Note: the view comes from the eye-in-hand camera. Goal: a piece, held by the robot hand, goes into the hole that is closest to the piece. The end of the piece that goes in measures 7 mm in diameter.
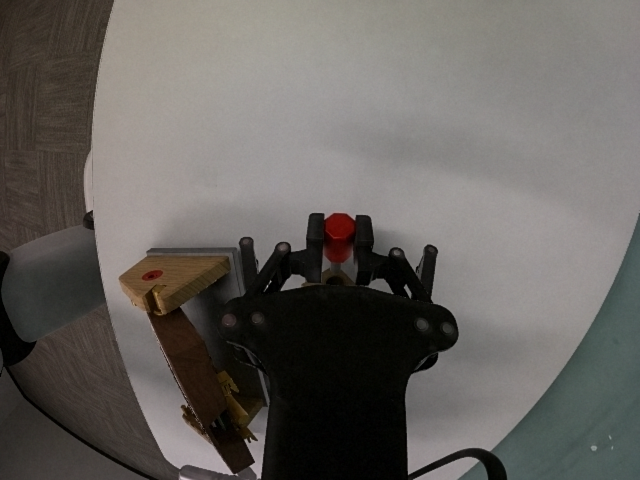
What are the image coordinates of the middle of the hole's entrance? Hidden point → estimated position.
[334, 283]
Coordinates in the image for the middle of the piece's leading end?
[335, 269]
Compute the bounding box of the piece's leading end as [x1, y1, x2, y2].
[330, 264, 340, 274]
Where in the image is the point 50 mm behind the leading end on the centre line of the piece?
[339, 230]
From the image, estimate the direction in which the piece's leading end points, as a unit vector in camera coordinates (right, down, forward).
[0.00, 0.49, 0.87]
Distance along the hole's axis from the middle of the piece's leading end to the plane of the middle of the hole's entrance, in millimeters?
8.8 mm
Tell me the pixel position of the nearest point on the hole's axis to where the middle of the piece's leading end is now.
[334, 275]
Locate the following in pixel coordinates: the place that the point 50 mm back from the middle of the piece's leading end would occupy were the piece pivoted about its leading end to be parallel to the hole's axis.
[332, 211]
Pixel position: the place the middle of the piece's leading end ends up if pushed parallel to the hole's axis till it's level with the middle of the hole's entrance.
[335, 277]
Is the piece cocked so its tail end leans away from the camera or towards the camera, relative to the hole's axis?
Towards
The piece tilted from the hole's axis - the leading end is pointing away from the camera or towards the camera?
Away
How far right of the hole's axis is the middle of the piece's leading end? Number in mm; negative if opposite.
0.7
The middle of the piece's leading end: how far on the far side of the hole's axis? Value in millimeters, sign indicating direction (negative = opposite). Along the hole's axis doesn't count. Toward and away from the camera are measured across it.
4.7
